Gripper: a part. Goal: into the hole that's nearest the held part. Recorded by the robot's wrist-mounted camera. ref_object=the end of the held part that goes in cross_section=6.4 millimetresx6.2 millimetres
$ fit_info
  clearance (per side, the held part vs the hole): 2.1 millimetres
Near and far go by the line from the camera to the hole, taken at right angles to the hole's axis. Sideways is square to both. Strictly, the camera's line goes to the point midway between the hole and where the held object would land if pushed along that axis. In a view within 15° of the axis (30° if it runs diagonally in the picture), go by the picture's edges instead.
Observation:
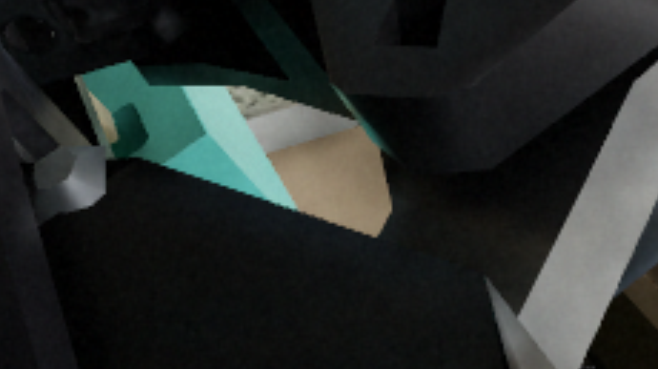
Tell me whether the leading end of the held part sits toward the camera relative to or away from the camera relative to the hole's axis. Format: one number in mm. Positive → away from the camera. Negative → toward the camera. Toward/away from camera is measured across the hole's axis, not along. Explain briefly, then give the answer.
Leading end at (99, 135), hole at (114, 139)
Gap along the axis ≈ 0.8 mm
Pushed straight in, it lands at (102, 138)
Its miss has a component of 8.4 px away from the camera
Scale that way ≈ 4.04 px/mm
Offset = 8.4 / 4.04 = 2.1 mm
Answer: 2.1
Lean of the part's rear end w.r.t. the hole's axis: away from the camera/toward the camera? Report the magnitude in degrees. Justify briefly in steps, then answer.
If it were straight, the part would be seen about 52° from end-on
It's seen about 46° from end-on
Its rear end leans 52 - 46 = 6° toward the camera, so its leading end points away from the camera
Answer: toward, 6 deg
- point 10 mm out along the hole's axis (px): (77, 100)
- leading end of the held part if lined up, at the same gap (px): (111, 136)
